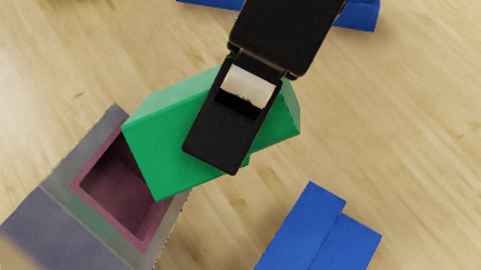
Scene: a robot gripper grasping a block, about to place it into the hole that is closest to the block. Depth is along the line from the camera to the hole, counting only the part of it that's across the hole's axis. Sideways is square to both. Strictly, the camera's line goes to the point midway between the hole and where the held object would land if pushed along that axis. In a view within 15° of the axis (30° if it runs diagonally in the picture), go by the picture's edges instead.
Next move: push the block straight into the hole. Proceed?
No. Swing the block's tail end 21.7° up in the image and 10.0° toward the camera, pivoting on its leading end. Twist it 3.0° counterclockwise, as seen from its tail end. Move the block 4.6 mm down in the image and 2.1 mm toward the camera. Then slide it straight in.
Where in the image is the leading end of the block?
(152, 144)
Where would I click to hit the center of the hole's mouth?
(133, 179)
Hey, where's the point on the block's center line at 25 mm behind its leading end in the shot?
(208, 120)
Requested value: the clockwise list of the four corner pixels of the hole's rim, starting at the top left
(125, 126), (178, 175), (141, 242), (78, 185)
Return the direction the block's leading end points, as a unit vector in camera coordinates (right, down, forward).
[-0.91, 0.38, 0.16]
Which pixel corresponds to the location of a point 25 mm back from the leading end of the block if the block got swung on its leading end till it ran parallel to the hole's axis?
(193, 103)
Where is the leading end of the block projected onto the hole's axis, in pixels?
(158, 154)
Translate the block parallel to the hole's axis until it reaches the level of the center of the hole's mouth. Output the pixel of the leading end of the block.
(126, 170)
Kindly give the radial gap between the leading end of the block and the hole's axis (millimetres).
5.0
